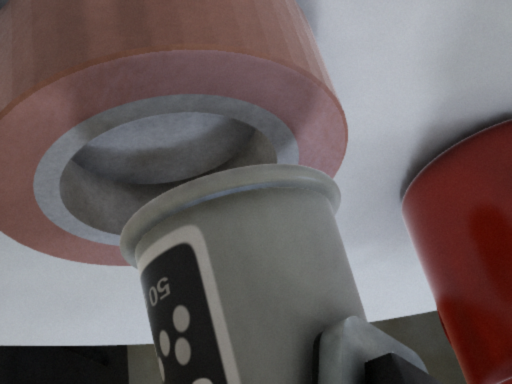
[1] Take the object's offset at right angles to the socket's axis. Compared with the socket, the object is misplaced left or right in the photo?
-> Right

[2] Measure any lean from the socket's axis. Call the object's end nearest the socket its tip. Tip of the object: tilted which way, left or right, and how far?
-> 2° to the left

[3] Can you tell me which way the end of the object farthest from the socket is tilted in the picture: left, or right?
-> Right

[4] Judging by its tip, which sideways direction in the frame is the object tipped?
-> Left

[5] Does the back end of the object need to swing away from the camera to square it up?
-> No

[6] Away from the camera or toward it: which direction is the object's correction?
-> Away from the camera.
